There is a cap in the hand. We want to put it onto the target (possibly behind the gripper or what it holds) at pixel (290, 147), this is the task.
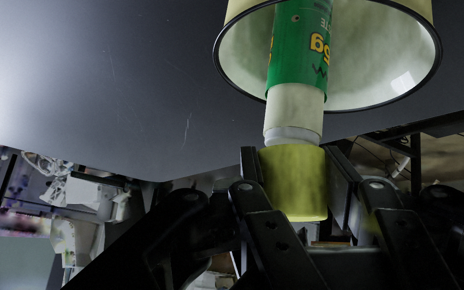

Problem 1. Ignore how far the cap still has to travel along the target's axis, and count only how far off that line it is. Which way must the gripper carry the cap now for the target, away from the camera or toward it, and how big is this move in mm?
Away from the camera, 2 mm.
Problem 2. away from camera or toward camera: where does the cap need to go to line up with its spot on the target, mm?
away from camera, 2 mm
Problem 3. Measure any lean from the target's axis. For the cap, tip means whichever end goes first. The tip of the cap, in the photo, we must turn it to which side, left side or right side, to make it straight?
right
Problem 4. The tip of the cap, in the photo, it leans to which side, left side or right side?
left
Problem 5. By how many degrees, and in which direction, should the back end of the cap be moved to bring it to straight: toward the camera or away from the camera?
3°, toward the camera
